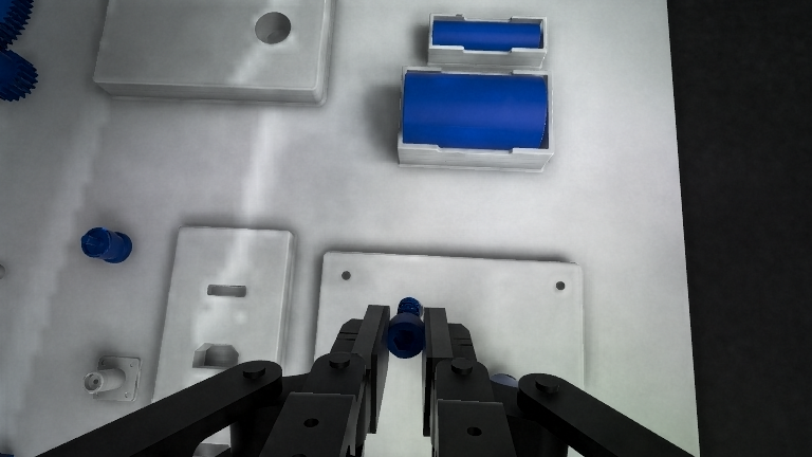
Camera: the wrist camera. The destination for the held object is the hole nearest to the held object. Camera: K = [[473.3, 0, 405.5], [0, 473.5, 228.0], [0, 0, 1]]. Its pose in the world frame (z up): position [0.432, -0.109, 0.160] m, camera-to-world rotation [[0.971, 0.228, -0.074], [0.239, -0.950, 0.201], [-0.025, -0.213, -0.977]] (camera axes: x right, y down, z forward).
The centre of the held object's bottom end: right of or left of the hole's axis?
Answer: Left

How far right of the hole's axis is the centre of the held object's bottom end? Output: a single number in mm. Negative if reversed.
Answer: -1.0

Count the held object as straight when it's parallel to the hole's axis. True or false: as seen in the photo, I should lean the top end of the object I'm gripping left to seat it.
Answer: False

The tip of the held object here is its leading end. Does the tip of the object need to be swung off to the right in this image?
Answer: No.

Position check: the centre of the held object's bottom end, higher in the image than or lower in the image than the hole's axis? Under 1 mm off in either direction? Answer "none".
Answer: none

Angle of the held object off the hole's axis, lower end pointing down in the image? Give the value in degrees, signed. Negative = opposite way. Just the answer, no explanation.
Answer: -24.3

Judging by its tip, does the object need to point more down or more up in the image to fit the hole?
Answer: down

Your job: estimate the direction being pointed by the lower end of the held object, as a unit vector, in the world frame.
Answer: [-0.07, 0.41, -0.91]

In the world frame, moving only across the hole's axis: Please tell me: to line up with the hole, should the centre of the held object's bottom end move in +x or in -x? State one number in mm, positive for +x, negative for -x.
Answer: 1.0

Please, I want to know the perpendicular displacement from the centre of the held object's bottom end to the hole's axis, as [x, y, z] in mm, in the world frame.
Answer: [1.0, 0.1, 0.0]

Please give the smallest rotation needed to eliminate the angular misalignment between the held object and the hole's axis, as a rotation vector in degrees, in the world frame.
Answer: [-24, -4, 0]

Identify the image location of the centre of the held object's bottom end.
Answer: x=409, y=307

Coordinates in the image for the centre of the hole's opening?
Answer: x=412, y=310

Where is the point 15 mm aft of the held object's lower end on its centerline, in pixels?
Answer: x=407, y=323

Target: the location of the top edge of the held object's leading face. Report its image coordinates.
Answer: x=408, y=296

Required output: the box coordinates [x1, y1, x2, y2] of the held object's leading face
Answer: [398, 296, 420, 317]

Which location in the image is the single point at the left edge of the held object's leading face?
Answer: x=398, y=307

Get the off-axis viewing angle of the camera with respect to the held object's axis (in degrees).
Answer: 21.6

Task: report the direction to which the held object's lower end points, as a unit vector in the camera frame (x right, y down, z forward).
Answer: [0.05, -0.21, 0.98]

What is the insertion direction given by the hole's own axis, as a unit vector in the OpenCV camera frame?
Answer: [0.02, 0.21, 0.98]

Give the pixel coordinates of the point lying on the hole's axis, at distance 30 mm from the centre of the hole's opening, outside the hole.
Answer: x=411, y=306

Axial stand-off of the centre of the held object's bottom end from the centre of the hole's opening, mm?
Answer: Unclear from nearly end-on: probably 17 to 38 mm. A side view would settle it.

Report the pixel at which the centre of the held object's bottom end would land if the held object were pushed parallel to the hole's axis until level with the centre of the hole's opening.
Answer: x=410, y=309

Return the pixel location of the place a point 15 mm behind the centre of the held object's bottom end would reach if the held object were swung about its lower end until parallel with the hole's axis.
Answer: x=408, y=304

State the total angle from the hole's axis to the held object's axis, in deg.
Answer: 24.4
